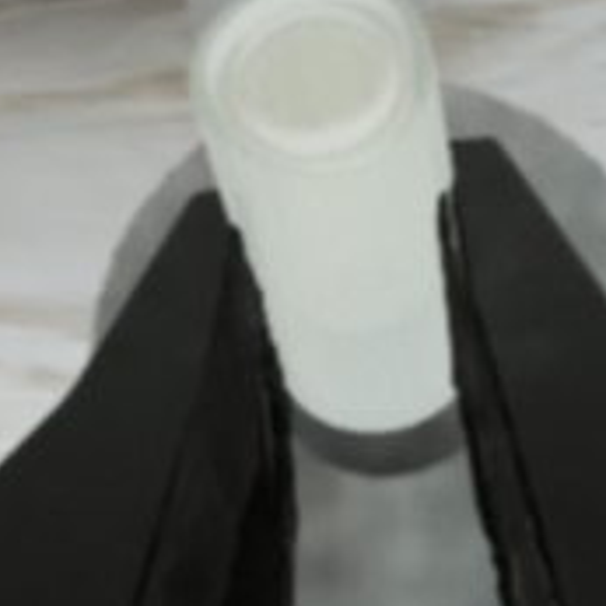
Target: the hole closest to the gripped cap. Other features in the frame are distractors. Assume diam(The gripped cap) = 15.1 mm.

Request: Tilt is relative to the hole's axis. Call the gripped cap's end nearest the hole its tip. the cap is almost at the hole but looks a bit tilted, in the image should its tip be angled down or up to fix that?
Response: its tip should be angled up.
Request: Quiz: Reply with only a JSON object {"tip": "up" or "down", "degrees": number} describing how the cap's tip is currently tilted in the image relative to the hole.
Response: {"tip": "down", "degrees": 14}
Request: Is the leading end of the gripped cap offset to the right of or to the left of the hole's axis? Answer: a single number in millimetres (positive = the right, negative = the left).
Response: 0
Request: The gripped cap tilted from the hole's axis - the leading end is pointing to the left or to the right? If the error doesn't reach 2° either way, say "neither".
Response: right
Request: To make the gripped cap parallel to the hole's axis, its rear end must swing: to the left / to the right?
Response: right
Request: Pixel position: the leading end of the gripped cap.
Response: (376, 338)
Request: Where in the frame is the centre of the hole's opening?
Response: (385, 359)
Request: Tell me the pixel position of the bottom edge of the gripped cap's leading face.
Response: (372, 433)
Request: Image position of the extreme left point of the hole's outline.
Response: (266, 359)
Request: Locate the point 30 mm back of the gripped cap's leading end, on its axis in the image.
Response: (325, 121)
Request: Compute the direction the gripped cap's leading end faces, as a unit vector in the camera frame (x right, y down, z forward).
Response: [0.07, 0.50, 0.86]
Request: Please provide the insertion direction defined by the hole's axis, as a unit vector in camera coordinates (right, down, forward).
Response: [0.01, 0.27, 0.96]
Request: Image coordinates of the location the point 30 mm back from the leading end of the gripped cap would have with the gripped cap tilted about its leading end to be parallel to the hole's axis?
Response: (351, 231)
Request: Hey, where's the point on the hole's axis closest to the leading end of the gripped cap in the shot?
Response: (380, 337)
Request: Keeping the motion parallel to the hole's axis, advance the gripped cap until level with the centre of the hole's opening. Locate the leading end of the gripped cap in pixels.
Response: (381, 360)
